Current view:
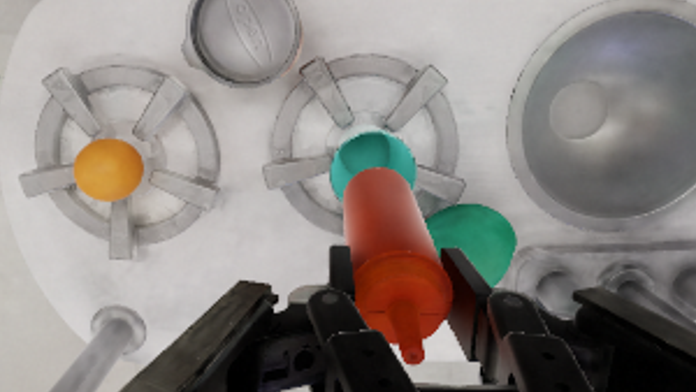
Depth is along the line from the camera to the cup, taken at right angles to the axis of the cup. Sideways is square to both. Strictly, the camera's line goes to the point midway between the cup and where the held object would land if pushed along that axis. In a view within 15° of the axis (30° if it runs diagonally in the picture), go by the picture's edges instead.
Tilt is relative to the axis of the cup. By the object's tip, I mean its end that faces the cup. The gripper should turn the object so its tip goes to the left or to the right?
So the tip goes to the left.

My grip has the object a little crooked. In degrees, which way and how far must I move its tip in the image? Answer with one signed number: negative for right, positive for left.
2.5°

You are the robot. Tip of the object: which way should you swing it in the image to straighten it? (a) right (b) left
b

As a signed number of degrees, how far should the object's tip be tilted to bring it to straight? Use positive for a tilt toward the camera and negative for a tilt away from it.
-5.4°

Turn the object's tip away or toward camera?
away

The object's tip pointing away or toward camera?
toward

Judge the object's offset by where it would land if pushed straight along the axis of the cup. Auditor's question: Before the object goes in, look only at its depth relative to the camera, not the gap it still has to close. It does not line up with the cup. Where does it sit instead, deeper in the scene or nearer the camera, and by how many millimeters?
Deeper in the scene, 6.0 mm

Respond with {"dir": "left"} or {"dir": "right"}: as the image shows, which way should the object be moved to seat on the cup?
{"dir": "right"}

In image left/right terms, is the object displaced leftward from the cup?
Yes

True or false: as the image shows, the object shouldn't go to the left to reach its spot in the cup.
True
